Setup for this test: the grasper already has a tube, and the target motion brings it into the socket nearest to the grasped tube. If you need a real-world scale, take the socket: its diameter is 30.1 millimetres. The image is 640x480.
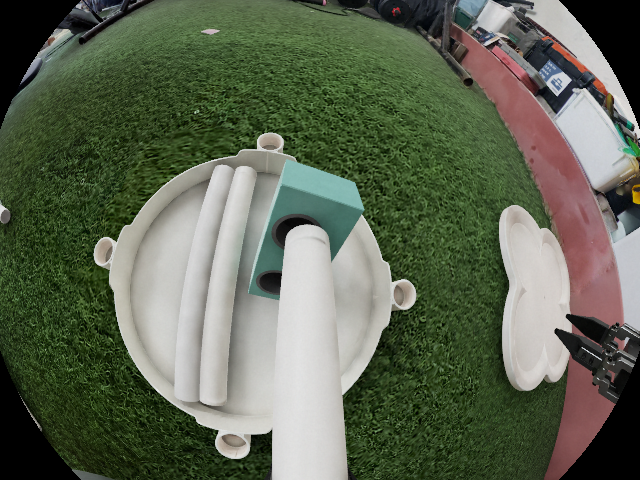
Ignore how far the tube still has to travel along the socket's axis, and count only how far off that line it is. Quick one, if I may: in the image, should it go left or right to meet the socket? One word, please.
left

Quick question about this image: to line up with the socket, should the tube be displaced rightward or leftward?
It should be displaced leftward.

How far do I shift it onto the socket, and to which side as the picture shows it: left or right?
7.1 mm to the left
